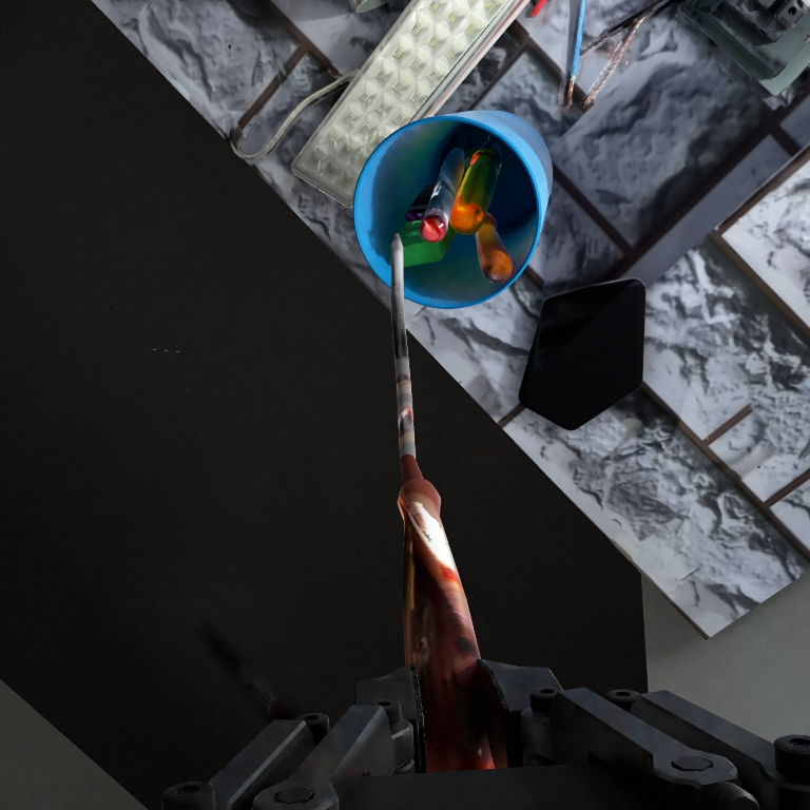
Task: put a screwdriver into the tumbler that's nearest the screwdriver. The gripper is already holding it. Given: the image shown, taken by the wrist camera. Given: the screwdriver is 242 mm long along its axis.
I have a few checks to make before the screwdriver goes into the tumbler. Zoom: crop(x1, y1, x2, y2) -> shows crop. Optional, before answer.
crop(220, 40, 700, 520)
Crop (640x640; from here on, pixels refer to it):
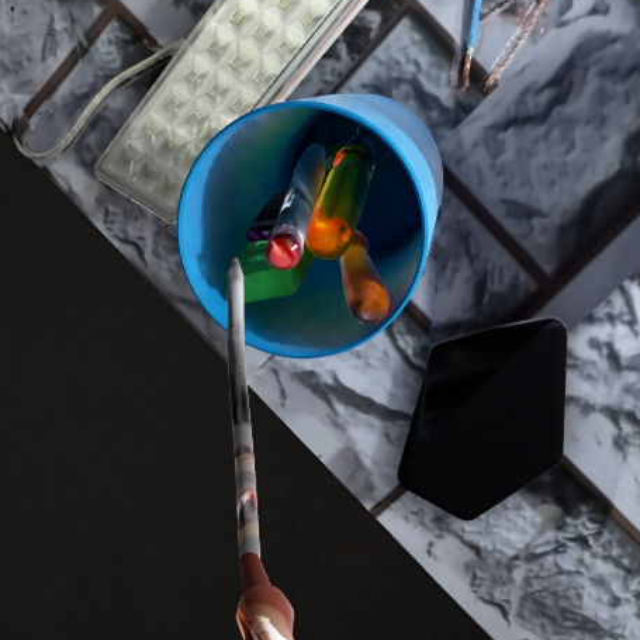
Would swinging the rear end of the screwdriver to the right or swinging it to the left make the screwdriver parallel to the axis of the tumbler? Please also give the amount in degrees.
left, 16°
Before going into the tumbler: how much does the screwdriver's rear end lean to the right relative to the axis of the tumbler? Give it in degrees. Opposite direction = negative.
16
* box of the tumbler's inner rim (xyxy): [182, 108, 421, 352]
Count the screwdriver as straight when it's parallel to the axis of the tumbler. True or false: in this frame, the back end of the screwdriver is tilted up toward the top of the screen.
False
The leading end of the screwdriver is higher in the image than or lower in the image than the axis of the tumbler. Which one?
lower
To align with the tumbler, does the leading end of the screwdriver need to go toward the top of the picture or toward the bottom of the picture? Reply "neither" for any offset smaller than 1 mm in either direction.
up
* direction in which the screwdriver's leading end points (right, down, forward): [-0.08, -0.65, 0.75]
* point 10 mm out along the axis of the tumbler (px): (293, 239)
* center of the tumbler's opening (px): (299, 234)
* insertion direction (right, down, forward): [0.21, -0.34, 0.92]
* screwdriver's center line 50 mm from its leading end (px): (247, 349)
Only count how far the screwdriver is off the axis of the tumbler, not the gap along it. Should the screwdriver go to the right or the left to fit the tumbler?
It should go to the right.
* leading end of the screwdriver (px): (235, 260)
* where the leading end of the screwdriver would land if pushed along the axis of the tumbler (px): (247, 251)
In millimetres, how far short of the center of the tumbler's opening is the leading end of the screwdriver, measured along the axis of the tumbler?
Hard to tell from nearly end-on: probably 0 to 39 mm. A side view would help.
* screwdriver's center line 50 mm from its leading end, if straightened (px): (196, 290)
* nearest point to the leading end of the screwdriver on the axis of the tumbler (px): (289, 243)
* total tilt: 26°
